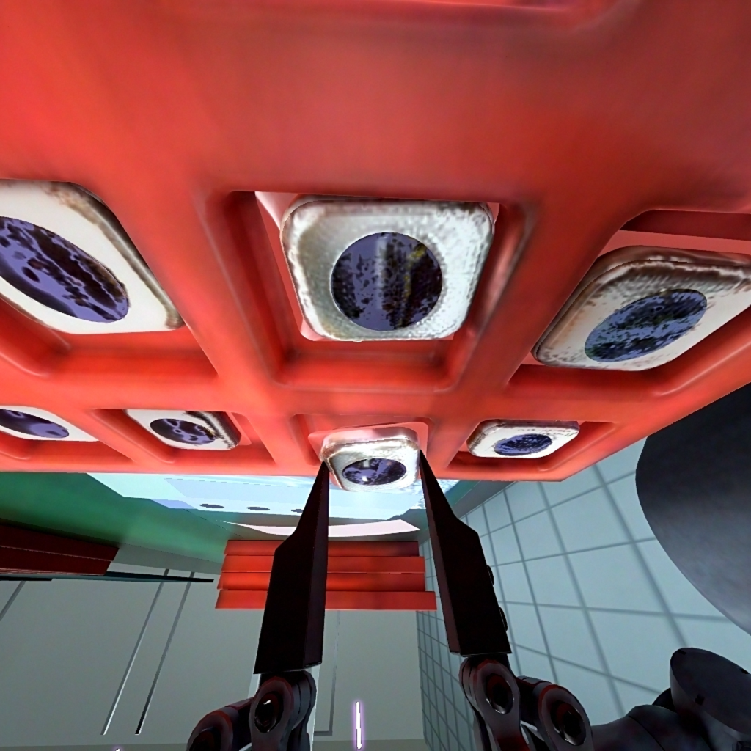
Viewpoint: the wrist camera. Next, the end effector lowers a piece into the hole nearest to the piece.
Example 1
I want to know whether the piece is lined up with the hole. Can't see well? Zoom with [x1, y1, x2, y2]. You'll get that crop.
[310, 210, 640, 540]
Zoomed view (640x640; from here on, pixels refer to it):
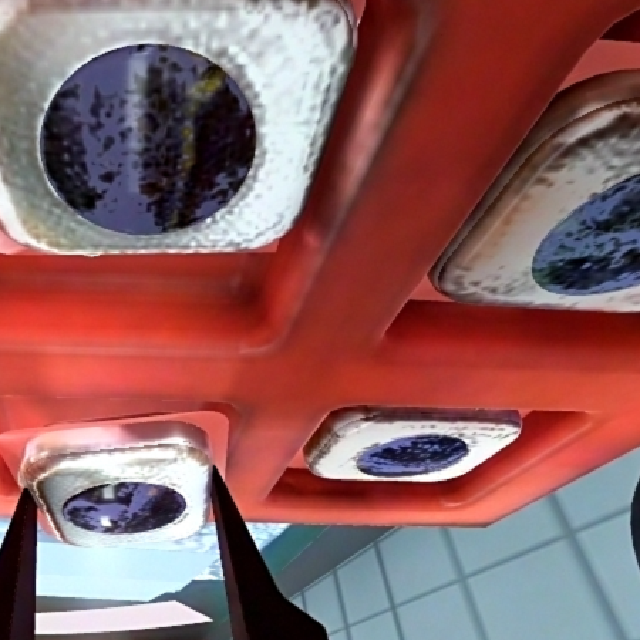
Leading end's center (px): [122, 467]
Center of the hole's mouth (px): [101, 460]
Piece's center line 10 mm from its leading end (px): [124, 510]
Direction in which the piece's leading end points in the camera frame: [-0.05, -0.73, 0.68]
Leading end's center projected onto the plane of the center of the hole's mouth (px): [122, 444]

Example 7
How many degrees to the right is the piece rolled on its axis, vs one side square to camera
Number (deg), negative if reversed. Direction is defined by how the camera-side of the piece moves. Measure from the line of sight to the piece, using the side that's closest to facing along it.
-5

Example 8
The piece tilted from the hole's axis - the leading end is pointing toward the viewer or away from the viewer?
Away

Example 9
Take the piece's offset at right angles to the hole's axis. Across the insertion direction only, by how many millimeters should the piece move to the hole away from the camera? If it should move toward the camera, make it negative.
+9.2 mm

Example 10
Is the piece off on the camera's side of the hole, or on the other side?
the camera's side

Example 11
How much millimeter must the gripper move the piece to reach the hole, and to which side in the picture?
5.0 mm to the left

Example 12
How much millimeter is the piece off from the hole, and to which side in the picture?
5.0 mm to the right

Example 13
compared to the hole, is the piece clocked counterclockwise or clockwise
counterclockwise

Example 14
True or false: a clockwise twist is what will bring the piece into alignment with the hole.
True

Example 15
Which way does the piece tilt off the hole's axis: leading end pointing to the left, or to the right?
Left

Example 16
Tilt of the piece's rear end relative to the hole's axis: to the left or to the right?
Right
